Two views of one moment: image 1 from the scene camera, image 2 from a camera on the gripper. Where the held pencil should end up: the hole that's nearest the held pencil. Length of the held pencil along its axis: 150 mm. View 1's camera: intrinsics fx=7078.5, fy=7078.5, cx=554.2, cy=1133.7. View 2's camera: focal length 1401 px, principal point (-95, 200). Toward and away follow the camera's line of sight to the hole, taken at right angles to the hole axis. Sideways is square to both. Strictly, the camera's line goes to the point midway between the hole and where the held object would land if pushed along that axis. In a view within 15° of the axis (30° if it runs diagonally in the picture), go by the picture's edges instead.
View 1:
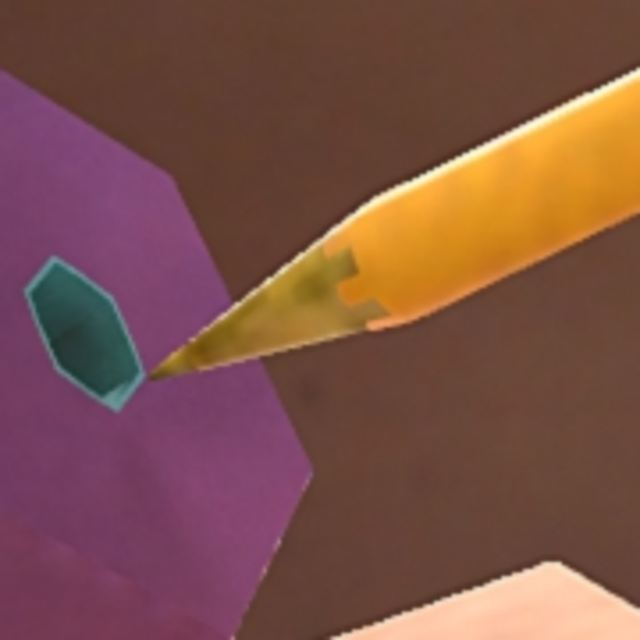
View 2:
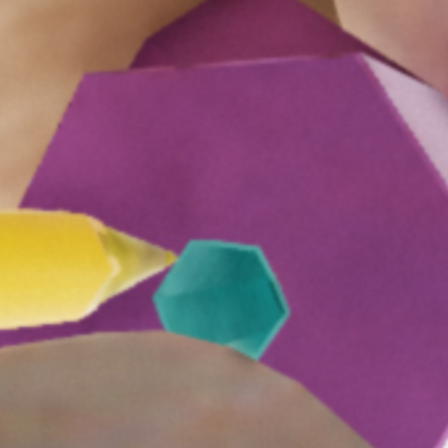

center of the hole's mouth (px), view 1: (85, 333)
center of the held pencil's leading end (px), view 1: (149, 378)
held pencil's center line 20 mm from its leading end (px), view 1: (405, 253)
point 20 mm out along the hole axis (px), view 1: (310, 184)
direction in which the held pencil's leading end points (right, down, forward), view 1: [-0.85, 0.36, 0.39]
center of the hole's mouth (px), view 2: (219, 305)
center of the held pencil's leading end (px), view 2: (176, 257)
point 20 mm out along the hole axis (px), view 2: (139, 323)
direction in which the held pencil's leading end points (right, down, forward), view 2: [0.60, 0.01, 0.80]
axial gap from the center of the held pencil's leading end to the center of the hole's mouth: 2.7 mm
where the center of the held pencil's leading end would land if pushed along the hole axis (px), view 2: (186, 256)
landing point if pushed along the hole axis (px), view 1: (119, 398)

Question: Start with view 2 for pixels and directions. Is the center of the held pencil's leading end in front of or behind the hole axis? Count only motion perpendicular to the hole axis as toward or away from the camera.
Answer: behind

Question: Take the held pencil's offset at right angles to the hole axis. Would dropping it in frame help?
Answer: Yes

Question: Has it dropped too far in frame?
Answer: No

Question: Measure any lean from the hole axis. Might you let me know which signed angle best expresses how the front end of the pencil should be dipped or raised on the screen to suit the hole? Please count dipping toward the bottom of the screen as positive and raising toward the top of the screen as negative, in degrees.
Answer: -2°

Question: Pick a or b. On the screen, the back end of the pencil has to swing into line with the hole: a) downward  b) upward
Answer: a

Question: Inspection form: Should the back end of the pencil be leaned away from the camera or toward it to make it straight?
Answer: The back end should be leaned 8° toward the camera.

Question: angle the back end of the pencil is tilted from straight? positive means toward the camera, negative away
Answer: -8°
